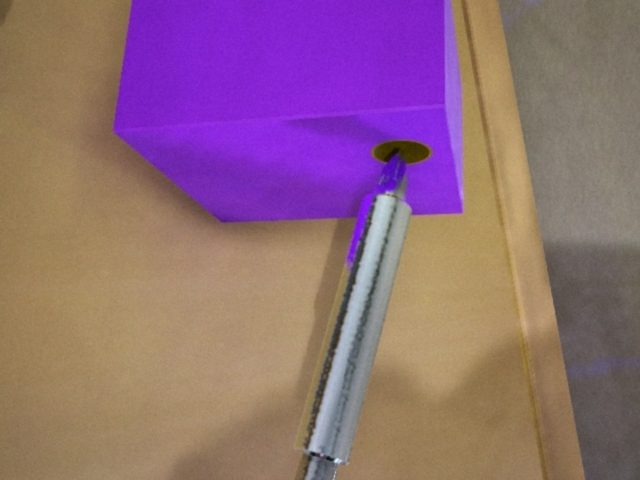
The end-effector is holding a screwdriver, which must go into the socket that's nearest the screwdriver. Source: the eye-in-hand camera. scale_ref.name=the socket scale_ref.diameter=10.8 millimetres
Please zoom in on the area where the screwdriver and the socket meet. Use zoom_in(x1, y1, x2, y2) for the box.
zoom_in(250, 90, 510, 350)
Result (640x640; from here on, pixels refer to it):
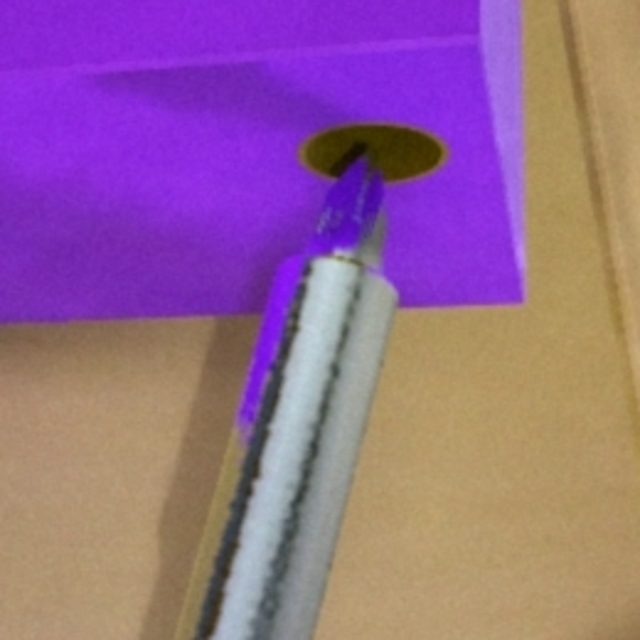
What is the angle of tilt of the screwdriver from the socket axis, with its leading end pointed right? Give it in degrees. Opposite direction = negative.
12.3
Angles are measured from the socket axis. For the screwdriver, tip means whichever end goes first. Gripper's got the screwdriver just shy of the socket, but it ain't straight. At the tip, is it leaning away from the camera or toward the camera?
Away
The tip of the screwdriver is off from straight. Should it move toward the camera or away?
toward
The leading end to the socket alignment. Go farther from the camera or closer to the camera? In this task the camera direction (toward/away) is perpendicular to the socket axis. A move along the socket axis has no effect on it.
farther
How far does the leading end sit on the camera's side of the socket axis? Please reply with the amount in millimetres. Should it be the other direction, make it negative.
3.4
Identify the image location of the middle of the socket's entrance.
(372, 154)
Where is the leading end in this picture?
(373, 152)
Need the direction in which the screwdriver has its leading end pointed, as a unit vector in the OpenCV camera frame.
[0.26, -0.91, 0.33]
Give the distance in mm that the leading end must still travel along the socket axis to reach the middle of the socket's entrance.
1.4 mm
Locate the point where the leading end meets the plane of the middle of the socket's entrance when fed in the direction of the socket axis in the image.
(373, 136)
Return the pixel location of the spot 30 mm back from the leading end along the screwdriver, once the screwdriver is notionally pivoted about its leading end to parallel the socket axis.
(368, 535)
